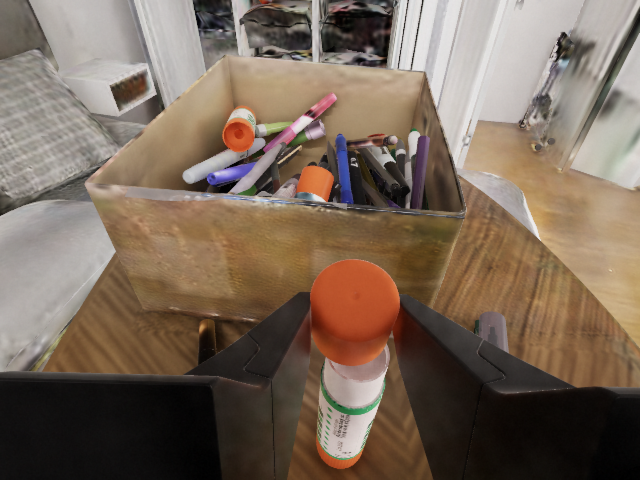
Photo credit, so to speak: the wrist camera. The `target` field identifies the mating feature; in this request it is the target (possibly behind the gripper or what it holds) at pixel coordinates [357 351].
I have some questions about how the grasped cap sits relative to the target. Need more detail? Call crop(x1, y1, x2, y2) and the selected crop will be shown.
crop(260, 220, 470, 430)
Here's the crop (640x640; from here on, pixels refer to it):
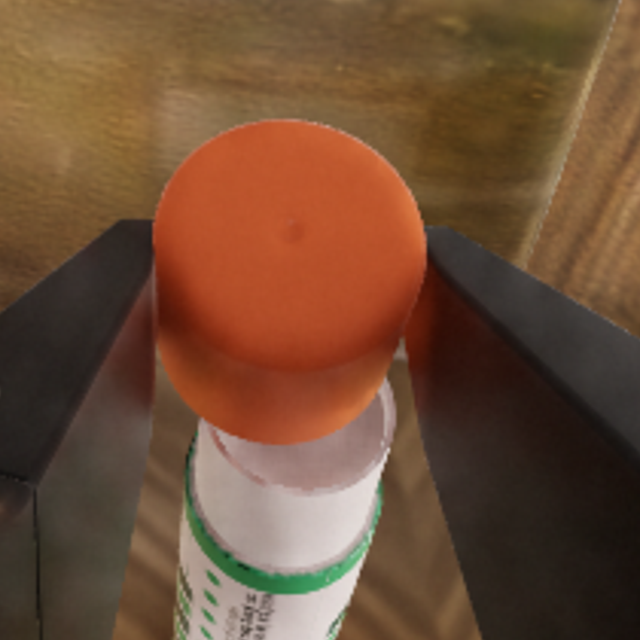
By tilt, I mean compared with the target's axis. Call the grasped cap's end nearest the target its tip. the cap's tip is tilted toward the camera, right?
no
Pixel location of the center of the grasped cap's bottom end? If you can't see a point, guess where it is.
x=273, y=325
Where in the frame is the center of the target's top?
x=298, y=401
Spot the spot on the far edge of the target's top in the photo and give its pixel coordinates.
x=312, y=320
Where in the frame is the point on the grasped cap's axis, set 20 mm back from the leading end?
x=287, y=244
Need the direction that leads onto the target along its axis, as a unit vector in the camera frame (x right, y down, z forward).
[-0.03, 0.73, 0.68]
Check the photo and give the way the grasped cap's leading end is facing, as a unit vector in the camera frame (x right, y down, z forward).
[0.01, 0.58, 0.81]
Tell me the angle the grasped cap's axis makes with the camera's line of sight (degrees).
22°
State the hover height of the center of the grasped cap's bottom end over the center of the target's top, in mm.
14.6 mm
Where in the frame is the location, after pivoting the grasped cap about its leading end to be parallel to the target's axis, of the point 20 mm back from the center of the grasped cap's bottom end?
x=292, y=209
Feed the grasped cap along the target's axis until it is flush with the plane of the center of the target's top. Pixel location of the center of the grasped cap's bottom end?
x=263, y=394
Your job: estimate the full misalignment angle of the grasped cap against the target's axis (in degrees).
12°
